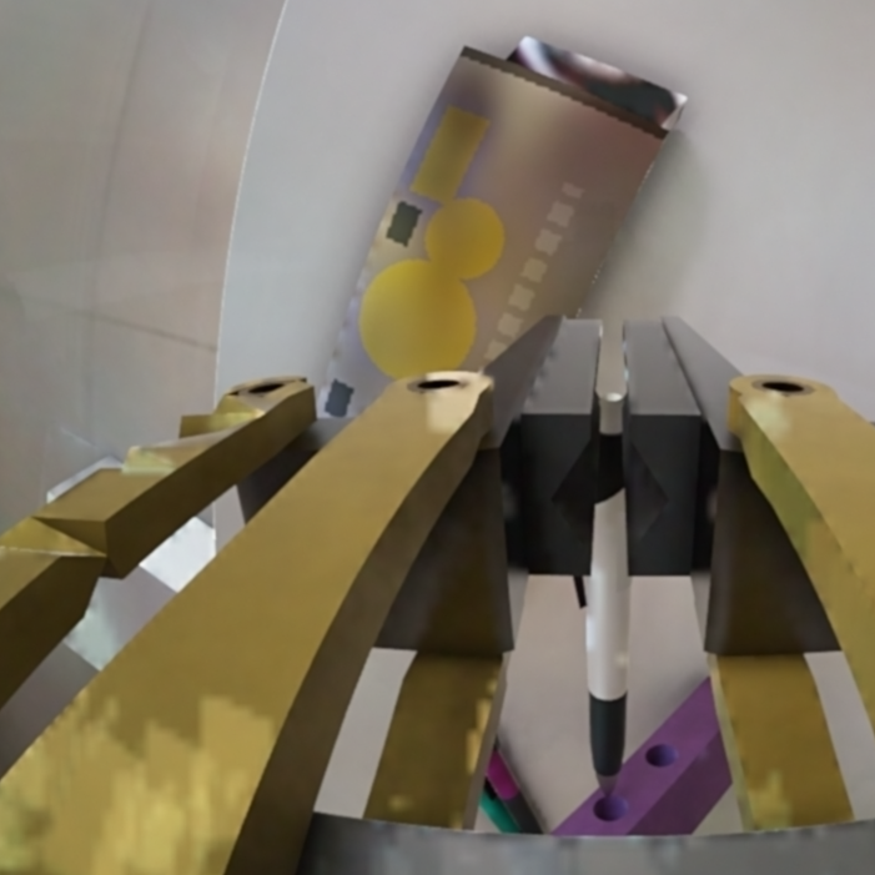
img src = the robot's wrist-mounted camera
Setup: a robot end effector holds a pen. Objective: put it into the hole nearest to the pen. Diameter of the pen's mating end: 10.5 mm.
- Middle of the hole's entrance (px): [610, 808]
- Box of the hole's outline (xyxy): [592, 795, 627, 821]
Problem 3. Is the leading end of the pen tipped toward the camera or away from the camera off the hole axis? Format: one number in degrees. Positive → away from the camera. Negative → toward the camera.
8
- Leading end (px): [607, 795]
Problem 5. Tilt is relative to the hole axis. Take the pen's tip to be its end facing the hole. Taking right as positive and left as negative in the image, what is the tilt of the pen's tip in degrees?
-6°
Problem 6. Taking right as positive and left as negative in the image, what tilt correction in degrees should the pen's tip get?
6°
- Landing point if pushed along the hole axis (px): [609, 808]
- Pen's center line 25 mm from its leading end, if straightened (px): [598, 744]
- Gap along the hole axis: 7.0 mm
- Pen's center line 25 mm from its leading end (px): [607, 751]
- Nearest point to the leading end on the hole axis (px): [607, 795]
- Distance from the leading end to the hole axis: 0.2 mm
